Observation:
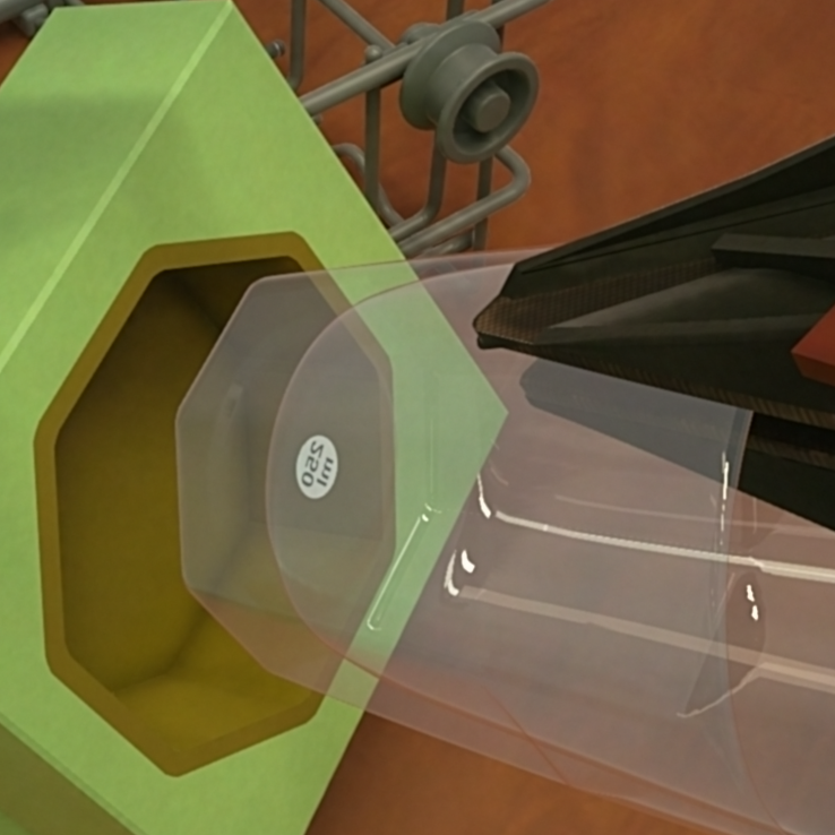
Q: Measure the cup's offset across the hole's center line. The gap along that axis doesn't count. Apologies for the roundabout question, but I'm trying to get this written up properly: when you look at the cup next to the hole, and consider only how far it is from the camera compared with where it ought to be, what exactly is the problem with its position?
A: It's too far from the camera
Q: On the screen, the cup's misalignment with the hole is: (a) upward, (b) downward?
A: (a) upward
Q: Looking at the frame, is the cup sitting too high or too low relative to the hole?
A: Too high
